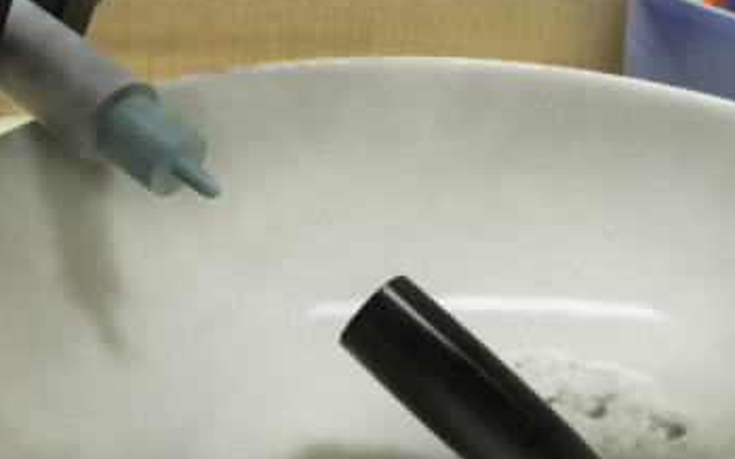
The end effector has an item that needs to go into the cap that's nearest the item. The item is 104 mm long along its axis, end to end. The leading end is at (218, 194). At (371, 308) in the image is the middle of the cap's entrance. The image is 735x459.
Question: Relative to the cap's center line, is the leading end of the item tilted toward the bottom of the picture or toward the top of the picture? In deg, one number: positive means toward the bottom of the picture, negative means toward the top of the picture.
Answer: -6
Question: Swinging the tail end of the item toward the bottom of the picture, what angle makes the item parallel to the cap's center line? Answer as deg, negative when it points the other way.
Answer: -6
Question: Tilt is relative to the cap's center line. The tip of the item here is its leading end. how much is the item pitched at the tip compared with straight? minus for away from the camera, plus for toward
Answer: +5°
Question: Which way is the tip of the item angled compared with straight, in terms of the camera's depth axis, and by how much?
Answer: Toward the camera, 5°
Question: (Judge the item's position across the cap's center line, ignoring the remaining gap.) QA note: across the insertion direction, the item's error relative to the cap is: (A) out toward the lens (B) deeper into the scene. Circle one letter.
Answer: A
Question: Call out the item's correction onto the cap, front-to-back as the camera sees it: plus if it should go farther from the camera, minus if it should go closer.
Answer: +5.4 mm
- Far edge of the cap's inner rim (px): (376, 314)
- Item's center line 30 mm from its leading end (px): (44, 68)
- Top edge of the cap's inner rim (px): (400, 278)
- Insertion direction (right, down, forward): [0.75, 0.66, -0.09]
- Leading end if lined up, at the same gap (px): (242, 191)
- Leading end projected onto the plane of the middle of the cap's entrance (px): (352, 316)
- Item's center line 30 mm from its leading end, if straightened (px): (52, 42)
